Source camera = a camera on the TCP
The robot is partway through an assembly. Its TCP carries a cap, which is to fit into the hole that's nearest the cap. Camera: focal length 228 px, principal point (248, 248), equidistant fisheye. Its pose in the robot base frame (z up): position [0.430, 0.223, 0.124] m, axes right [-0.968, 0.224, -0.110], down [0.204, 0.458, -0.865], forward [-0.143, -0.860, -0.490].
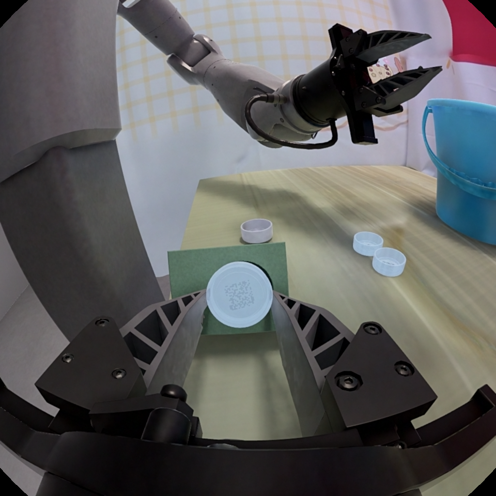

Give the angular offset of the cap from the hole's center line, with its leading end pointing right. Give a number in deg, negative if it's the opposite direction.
-1
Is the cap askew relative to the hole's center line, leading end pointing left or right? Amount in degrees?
left, 1°
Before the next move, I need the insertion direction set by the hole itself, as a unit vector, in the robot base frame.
[-0.15, -0.85, -0.51]
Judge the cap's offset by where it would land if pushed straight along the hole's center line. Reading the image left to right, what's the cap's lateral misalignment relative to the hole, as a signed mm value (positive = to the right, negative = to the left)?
-1.8 mm
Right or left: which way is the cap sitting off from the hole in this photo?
left
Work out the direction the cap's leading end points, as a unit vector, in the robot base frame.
[-0.13, -0.85, -0.50]
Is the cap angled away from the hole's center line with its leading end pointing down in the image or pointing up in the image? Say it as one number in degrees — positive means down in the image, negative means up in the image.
0
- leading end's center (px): (239, 292)
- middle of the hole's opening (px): (243, 291)
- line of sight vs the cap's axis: 10°
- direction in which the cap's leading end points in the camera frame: [-0.01, 0.02, 1.00]
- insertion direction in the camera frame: [0.01, 0.02, 1.00]
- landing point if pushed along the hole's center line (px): (240, 291)
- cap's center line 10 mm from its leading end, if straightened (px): (238, 295)
